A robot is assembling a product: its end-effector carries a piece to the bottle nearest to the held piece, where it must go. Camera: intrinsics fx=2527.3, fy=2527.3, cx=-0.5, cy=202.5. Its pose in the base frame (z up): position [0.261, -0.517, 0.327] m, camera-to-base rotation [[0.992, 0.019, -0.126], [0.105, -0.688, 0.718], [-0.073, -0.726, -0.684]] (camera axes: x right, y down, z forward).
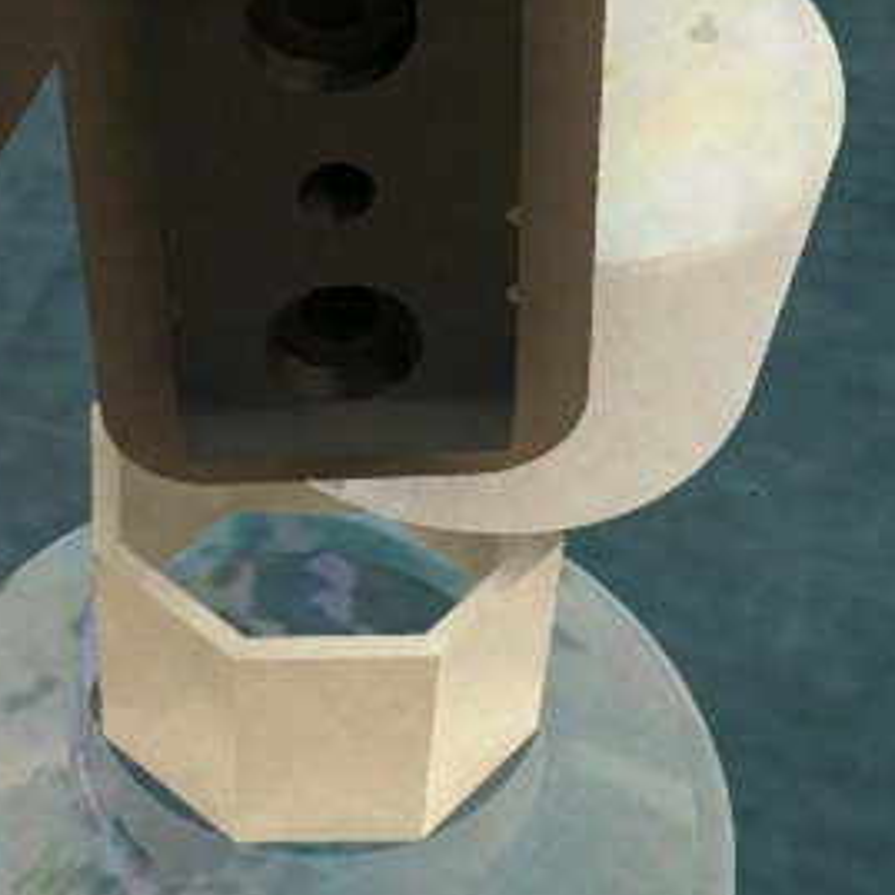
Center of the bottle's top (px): (320, 471)
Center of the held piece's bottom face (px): (452, 317)
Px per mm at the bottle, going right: 18.0
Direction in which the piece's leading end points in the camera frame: [-0.03, 0.72, 0.69]
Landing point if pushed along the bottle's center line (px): (448, 377)
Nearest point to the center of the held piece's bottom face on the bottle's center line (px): (321, 412)
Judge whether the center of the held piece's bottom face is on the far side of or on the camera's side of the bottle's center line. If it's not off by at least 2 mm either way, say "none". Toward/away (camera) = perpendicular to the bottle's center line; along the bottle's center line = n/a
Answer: Far side
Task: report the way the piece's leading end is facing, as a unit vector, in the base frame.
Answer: [-0.11, -0.01, -0.99]
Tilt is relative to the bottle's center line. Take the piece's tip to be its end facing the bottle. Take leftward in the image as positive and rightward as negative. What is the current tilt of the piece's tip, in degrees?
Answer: 6°
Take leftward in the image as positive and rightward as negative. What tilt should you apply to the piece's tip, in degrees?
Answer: -6°
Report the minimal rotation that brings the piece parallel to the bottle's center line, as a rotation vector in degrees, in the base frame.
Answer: [0, -6, 0]
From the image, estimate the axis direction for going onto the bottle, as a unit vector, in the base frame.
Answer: [0.00, 0.00, -1.00]
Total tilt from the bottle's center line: 6°
